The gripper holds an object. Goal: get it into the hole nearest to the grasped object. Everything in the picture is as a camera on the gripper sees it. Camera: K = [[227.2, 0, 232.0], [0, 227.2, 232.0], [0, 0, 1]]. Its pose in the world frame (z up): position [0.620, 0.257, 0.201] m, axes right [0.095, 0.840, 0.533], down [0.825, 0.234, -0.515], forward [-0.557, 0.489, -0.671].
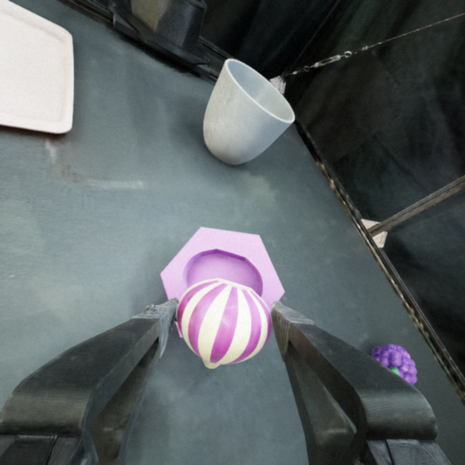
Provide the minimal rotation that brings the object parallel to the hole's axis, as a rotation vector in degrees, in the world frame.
[1, -9, -6]
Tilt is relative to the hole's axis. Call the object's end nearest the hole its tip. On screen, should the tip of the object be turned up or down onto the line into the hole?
down
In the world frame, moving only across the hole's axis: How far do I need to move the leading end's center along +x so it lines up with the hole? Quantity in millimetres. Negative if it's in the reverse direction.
-21.3
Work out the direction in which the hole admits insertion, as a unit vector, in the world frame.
[-0.31, 0.51, -0.80]
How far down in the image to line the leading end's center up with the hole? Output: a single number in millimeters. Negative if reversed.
-22.4
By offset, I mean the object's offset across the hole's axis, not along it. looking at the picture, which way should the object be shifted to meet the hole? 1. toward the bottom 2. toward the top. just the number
2
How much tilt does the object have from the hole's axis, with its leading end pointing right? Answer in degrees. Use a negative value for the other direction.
-2
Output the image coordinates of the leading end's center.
[223, 317]
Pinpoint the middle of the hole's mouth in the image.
[222, 282]
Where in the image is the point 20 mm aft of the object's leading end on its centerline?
[224, 328]
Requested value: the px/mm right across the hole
1.3
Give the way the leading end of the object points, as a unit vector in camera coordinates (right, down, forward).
[-0.06, 0.09, 0.99]
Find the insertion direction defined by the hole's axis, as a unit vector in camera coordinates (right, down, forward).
[-0.03, 0.28, 0.96]
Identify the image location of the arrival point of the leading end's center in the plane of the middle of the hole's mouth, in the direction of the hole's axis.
[224, 314]
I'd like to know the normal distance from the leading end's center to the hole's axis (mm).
22.4
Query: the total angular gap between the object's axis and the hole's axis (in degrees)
11
